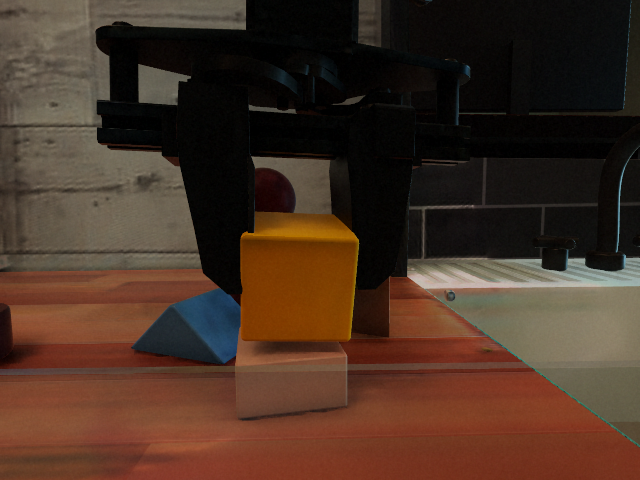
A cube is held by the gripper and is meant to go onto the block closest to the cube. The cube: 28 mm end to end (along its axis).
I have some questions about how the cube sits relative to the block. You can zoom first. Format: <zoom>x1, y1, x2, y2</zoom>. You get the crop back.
<zoom>170, 130, 390, 350</zoom>
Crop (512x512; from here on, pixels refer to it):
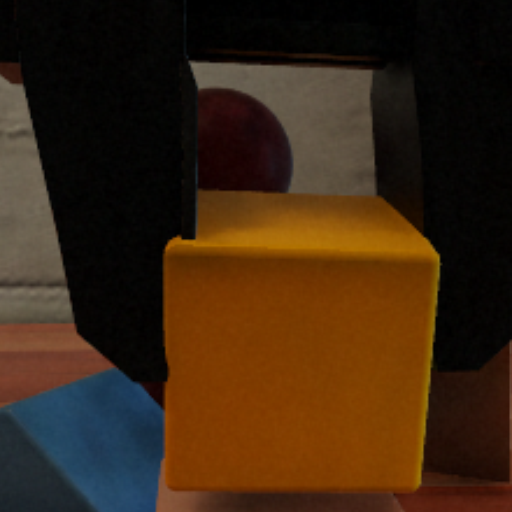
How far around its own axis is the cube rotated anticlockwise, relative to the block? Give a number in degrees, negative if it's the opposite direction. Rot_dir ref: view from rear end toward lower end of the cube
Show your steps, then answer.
Across its lower end, its midline runs from [178, 433] to [402, 435]
Matched to the block, that would run from [177, 438] to [400, 430]
So it's rolled about 5° clockwise
So: -5
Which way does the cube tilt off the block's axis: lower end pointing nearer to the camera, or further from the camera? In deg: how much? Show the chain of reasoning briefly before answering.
If it were straight, the cube would be seen about 73° from end-on
It's seen about 62° from end-on
Its rear end leans 73 - 62 = 11° nearer to the camera, so its lower end points further from the camera
So: further, 11°
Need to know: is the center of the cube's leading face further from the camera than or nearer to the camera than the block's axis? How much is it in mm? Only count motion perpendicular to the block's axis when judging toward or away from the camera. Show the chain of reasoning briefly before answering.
Lower end at [291, 434], block at [273, 486]
Gap along the axis ≈ 5.8 mm
Pushed straight on, it lands at [292, 479]
Its miss has a component of 6.4 px further from the camera
Scale that way ≈ 2.9 px/mm
Offset = 6.4 / 2.9 = 2.2 mm
So: further, 2.2 mm
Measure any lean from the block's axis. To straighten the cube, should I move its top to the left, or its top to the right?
Top to the left
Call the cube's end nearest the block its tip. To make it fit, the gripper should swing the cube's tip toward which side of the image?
Right
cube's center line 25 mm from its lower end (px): [299, 243]
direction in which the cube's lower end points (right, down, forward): [-0.06, 0.96, 0.27]
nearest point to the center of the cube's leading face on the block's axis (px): [272, 440]
